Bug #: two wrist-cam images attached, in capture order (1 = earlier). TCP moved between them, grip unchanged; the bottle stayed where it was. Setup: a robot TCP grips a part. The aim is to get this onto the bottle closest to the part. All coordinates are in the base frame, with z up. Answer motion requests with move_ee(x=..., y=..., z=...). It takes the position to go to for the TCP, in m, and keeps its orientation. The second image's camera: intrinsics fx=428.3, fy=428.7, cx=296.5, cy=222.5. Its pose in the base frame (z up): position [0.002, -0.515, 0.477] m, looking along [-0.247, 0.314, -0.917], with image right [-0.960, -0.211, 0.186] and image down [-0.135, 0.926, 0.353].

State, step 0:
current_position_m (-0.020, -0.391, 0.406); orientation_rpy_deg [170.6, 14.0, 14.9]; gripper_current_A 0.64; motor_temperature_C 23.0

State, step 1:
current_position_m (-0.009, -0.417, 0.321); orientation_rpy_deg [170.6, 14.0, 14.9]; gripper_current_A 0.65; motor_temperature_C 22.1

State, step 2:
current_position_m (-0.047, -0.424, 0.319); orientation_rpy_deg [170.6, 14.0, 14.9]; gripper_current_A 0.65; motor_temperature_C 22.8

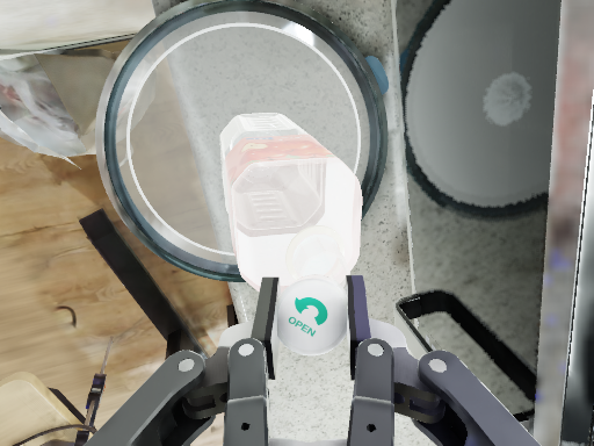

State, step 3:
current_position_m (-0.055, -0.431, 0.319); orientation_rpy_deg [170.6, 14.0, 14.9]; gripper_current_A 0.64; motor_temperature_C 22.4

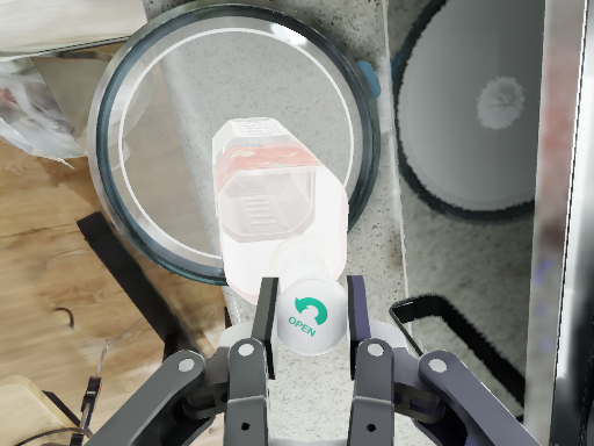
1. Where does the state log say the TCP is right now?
(-0.055, -0.431, 0.319)
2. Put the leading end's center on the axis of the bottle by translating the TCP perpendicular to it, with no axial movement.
move_ee(x=-0.054, y=-0.434, z=0.319)
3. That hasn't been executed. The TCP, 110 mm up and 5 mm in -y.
move_ee(x=-0.055, y=-0.436, z=0.429)
